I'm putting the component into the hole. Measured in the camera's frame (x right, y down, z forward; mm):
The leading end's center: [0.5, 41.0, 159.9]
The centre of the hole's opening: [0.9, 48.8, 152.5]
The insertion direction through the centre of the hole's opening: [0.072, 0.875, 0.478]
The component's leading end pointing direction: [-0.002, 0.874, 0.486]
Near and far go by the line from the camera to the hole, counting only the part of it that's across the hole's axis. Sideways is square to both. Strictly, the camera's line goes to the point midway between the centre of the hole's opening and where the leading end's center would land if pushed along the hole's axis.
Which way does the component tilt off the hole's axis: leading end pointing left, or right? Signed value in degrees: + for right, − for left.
-4.3

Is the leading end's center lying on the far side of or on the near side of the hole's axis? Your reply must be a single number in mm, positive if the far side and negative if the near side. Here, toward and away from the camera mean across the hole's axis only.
+10.2

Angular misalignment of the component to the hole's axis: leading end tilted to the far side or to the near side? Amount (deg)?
far side, 0.7°
